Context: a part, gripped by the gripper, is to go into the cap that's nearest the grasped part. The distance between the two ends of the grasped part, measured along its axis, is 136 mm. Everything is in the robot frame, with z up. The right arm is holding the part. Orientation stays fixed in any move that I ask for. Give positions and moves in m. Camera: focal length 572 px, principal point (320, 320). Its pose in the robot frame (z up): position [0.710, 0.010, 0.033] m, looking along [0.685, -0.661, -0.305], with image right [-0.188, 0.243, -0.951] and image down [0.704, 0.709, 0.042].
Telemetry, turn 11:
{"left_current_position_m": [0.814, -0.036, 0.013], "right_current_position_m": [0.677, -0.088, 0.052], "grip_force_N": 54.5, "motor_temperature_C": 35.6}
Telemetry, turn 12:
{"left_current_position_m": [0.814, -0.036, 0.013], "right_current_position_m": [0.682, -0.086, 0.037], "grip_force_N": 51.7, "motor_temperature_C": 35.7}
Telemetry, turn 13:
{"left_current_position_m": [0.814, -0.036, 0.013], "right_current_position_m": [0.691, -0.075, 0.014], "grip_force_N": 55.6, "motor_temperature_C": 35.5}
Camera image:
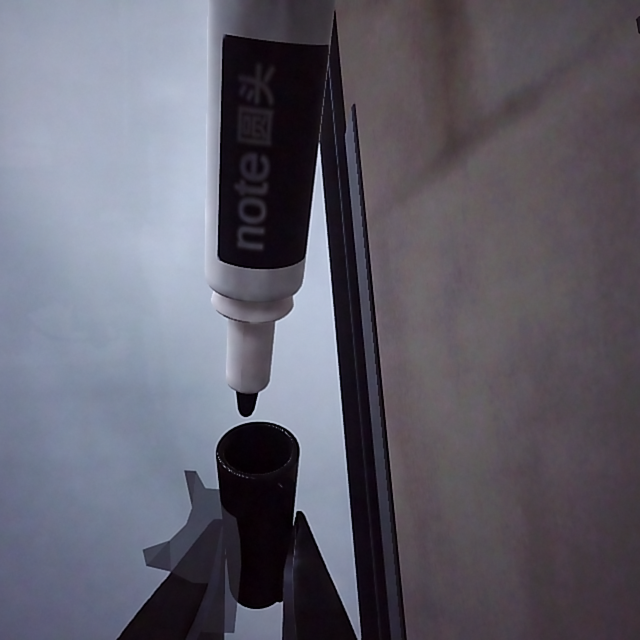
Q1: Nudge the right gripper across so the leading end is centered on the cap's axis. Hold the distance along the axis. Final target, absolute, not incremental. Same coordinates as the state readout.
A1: [0.690, -0.070, 0.013]

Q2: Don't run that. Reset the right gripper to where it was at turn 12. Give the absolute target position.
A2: [0.682, -0.086, 0.037]
